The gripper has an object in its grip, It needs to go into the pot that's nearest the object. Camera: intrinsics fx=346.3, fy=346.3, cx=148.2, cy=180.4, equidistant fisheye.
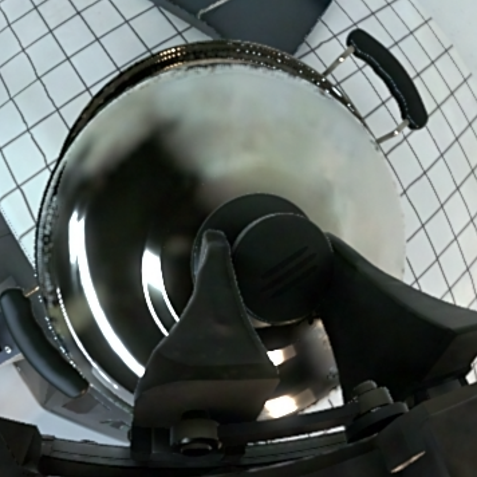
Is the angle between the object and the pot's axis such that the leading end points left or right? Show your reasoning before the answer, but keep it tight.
Leading end at [235, 253]
50 mm back along its center line: [263, 263]
If it were straight, that would be at [254, 265]
The difference has a component of 9.6 px right
At about 2.47 px/mm, that's 9.6 / 2.47 = 3.9 mm
Its back end leans asin(3.9 / 50) = 4° that way, so its leading end points left
Final answer: Left
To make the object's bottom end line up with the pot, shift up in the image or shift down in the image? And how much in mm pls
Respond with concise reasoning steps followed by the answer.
Leading end at [235, 253], pot at [229, 208]
Gap along the axis ≈ 24.6 mm
Pushed straight in, it lands at [228, 249]
Its miss has a component of 41.0 px down in the image
Scale that way ≈ 1.66 px/mm
Offset = 41.0 / 1.66 = 24.7 mm
Final answer: Up, 24.7 mm
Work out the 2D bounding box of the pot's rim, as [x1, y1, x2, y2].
[53, 43, 385, 378]
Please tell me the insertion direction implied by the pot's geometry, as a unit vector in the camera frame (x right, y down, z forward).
[0.10, 0.11, 0.99]
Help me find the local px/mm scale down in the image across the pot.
1.7
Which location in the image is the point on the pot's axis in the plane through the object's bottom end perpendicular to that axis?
[236, 207]
